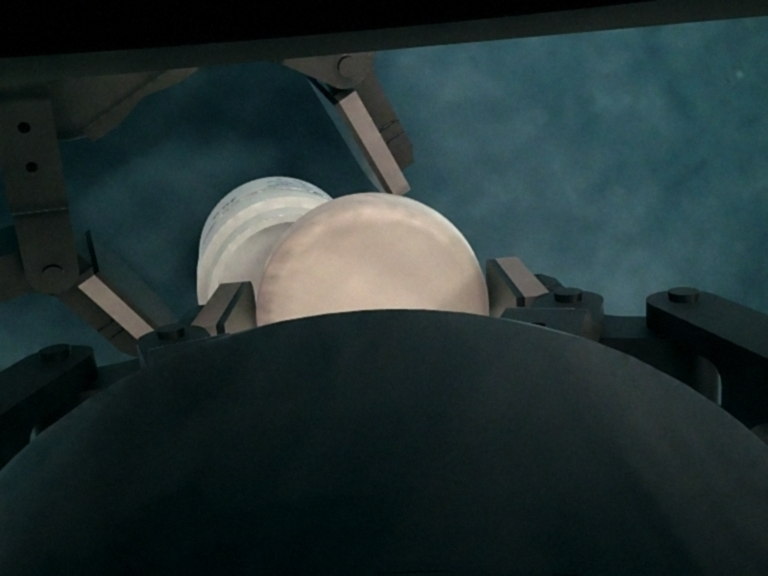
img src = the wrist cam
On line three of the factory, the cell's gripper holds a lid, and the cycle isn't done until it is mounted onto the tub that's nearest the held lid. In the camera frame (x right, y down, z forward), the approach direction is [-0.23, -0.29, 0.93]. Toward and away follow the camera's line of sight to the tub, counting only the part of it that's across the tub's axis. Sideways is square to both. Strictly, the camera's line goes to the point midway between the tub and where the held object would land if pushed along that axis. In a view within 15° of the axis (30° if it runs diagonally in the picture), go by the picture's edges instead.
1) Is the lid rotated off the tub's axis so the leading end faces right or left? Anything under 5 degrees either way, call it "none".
right

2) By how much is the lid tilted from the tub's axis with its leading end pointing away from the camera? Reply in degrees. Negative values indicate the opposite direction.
5

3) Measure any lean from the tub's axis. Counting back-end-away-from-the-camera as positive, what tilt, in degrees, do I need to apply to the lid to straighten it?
5 degrees

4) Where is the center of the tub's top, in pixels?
(296, 298)

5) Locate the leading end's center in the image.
(372, 303)

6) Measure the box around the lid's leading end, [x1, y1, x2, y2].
[259, 192, 484, 406]

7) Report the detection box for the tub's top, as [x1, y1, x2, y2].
[208, 213, 380, 377]

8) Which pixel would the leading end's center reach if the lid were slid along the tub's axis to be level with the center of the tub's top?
(362, 289)

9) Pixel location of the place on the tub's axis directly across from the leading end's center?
(302, 313)
